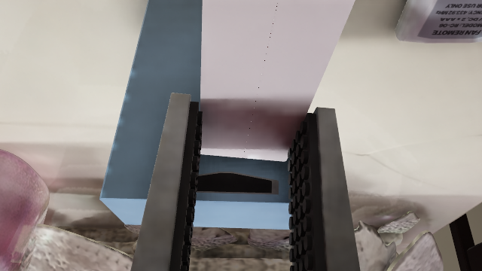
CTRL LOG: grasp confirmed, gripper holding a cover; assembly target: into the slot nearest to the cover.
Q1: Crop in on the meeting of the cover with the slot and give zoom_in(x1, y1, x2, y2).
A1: zoom_in(140, 0, 400, 260)
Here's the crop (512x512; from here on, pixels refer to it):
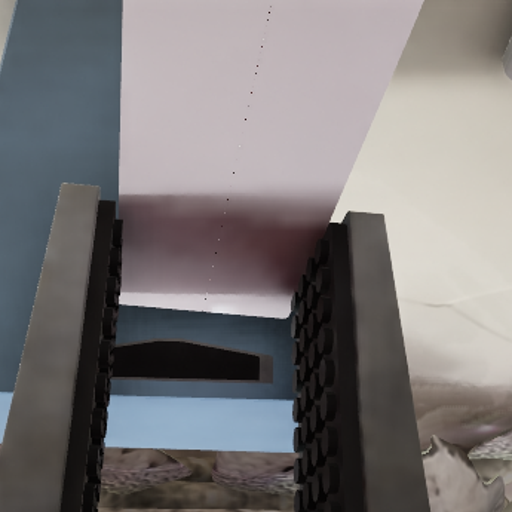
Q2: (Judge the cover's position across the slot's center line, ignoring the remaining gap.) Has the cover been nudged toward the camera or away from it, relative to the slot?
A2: Away from it
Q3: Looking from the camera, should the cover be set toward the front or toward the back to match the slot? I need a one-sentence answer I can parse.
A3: It should be set toward the front.
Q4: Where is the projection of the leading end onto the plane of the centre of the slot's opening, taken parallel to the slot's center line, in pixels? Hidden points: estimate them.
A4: [204, 328]
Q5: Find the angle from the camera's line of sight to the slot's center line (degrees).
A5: 24
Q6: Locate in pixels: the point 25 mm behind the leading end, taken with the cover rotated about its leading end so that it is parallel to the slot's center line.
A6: [194, 209]
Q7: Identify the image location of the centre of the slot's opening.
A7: [168, 359]
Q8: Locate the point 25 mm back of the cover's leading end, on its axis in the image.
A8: [225, 199]
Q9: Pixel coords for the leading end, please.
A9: [202, 305]
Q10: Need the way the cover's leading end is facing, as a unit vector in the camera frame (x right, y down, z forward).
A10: [-0.10, 0.56, 0.82]
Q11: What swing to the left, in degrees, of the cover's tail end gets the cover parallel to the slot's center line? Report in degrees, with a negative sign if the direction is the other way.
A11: +9
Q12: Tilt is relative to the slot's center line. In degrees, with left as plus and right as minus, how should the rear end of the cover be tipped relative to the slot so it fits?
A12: +9°
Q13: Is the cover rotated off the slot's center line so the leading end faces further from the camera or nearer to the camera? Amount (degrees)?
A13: 3 deg nearer
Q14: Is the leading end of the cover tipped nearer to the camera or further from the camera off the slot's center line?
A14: Nearer
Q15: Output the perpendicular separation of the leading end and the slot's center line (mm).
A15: 7.5
